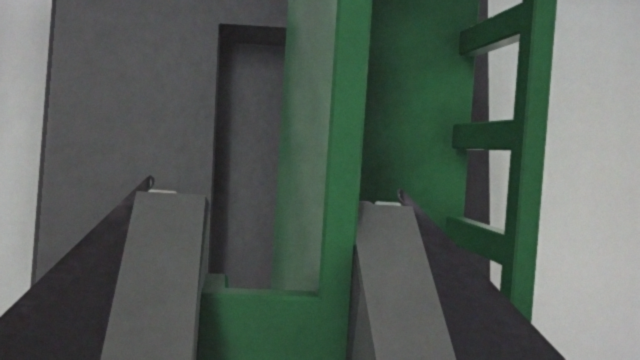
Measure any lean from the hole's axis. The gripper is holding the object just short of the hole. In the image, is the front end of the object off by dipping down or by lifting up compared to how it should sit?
up
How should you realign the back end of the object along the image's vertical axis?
Tilt it up
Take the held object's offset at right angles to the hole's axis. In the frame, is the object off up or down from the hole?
up
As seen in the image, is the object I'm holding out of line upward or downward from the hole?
upward
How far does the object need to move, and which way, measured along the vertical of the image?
9 mm toward the bottom
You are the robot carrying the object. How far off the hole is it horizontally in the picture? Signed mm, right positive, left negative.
+9 mm
